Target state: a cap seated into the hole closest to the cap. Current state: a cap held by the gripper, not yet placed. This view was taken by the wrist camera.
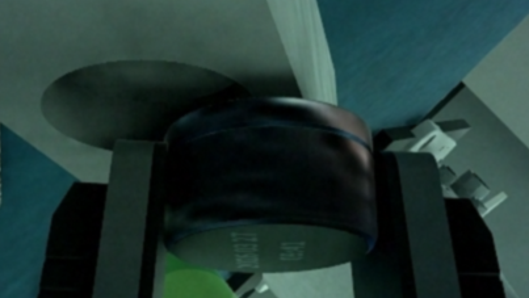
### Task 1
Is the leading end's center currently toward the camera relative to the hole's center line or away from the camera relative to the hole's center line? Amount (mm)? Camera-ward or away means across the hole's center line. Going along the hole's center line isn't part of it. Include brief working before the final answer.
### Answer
Leading end at [266, 142], hole at [150, 114]
Gap along the axis ≈ 3.8 mm
Pushed straight in, it lands at [265, 117]
Its miss has a component of 4.4 px away from the camera
Scale that way ≈ 3.07 px/mm
Offset = 4.4 / 3.07 = 1.4 mm
Final answer: away, 1.4 mm

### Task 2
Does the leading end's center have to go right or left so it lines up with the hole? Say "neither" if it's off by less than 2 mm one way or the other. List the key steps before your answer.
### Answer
Leading end at [266, 142], hole at [150, 114]
Gap along the axis ≈ 3.8 mm
Pushed straight in, it lands at [265, 117]
Its miss has a component of 115.5 px right
Scale that way ≈ 7.12 px/mm
Offset = 115.5 / 7.12 = 16.2 mm
Final answer: left
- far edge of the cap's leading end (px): [259, 178]
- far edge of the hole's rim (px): [157, 154]
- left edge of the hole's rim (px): [42, 114]
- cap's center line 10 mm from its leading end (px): [268, 211]
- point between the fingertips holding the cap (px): [267, 221]
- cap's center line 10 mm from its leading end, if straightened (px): [269, 210]
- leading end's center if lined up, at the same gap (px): [149, 139]
